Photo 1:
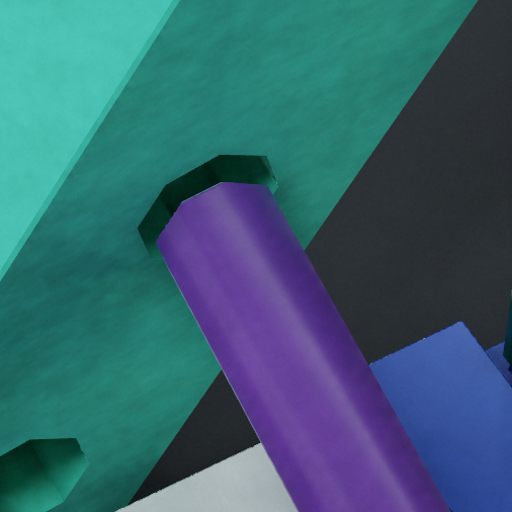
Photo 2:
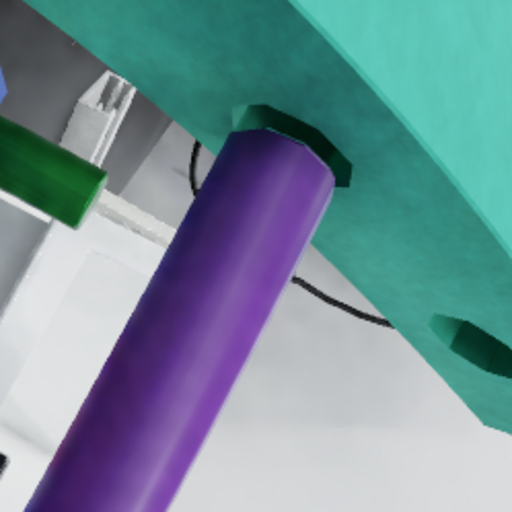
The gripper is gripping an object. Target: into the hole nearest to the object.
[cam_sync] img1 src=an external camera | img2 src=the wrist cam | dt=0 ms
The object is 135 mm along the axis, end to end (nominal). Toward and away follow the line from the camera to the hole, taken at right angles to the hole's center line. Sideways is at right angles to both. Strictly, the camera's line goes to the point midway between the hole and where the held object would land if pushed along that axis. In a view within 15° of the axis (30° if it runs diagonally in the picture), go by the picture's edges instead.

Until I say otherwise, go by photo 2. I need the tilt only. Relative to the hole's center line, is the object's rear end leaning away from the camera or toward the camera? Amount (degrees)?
Toward, 3 degrees
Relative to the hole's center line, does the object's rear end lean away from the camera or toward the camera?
Toward
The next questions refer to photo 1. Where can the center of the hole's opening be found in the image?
(208, 207)
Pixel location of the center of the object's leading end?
(213, 219)
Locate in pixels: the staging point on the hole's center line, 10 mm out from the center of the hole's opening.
(239, 257)
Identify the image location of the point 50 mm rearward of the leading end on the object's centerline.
(356, 481)
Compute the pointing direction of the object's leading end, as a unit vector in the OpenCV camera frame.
[-0.36, -0.70, 0.61]
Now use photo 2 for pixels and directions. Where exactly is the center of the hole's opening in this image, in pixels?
(291, 146)
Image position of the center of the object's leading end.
(285, 157)
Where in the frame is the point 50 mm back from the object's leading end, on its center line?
(143, 425)
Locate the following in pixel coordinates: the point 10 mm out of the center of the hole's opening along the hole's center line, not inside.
(263, 195)
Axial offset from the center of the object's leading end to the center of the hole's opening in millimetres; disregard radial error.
2 mm
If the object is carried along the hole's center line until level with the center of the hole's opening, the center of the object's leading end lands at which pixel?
(292, 146)
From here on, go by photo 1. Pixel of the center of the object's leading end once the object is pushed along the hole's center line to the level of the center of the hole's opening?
(205, 207)
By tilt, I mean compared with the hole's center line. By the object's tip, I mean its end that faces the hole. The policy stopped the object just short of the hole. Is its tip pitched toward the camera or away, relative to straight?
Its tip is pitched away from the camera.
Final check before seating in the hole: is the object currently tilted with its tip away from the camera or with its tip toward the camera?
It is tilted with its tip 3° away from the camera.
